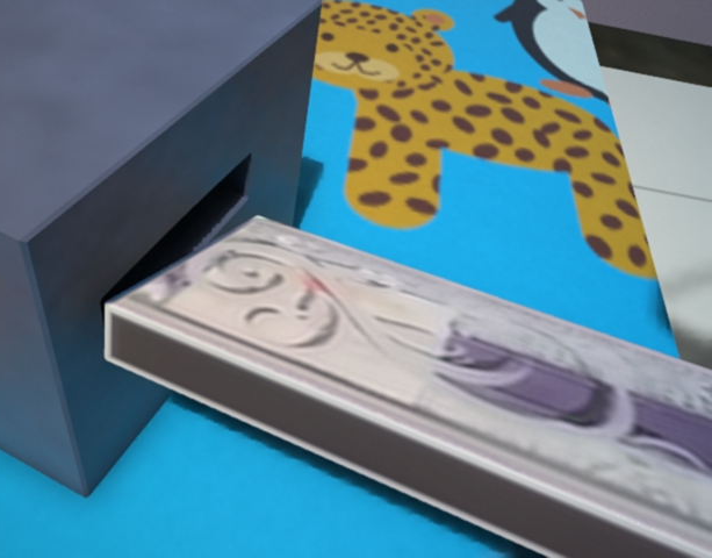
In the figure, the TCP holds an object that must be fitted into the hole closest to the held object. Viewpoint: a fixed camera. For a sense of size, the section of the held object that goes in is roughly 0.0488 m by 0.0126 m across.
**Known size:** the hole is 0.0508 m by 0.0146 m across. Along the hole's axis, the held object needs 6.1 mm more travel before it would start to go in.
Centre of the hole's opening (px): (185, 241)
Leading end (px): (189, 277)
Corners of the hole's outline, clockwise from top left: (99, 298), (251, 150), (248, 200), (107, 349)
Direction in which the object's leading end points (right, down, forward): [-0.90, -0.32, 0.30]
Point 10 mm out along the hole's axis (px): (228, 261)
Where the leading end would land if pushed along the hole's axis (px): (163, 264)
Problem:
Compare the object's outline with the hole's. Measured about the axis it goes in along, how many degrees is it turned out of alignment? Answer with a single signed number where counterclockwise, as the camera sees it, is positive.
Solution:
-17.7 degrees
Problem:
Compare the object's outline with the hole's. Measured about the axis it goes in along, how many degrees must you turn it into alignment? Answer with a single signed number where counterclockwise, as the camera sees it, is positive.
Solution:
+17.7 degrees
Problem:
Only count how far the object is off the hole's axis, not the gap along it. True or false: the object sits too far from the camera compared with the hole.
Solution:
False
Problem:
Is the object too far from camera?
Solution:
No
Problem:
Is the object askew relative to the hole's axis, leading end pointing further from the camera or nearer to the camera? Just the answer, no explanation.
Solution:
Further
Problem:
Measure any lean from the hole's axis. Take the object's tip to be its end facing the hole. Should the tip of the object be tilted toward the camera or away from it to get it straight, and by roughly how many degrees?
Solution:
Toward the camera, 6.3°
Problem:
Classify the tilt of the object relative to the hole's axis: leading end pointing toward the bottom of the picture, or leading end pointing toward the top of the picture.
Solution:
Down
